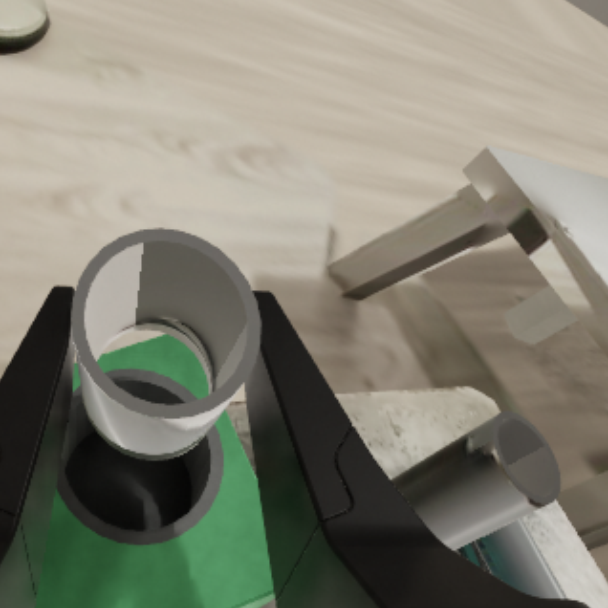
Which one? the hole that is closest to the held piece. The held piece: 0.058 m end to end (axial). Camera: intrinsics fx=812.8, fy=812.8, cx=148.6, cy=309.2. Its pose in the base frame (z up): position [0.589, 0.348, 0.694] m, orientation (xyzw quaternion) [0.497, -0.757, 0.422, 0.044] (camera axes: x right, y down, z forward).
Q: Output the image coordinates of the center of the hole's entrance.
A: (136, 452)
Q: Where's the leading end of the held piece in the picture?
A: (149, 389)
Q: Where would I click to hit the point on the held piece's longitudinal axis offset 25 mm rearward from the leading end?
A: (155, 364)
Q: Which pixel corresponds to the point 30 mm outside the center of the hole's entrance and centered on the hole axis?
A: (146, 412)
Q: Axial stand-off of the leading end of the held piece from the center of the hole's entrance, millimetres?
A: 16.0 mm
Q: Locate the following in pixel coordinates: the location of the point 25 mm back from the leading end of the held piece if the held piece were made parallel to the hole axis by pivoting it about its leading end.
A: (160, 346)
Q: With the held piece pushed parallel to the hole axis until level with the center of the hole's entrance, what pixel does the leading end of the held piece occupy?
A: (144, 411)
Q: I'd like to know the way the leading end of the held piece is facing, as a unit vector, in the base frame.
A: [0.12, -0.57, -0.81]
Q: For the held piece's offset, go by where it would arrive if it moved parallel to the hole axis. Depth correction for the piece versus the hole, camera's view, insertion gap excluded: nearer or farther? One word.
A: nearer
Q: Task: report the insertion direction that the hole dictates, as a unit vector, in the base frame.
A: [0.00, -0.47, -0.88]
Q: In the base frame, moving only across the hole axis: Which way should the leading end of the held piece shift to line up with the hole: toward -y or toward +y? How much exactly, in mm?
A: 6.4 mm +y
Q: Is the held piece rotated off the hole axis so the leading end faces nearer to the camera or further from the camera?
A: further
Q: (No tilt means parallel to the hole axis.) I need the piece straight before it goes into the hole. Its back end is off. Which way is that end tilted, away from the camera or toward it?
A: Toward the camera.
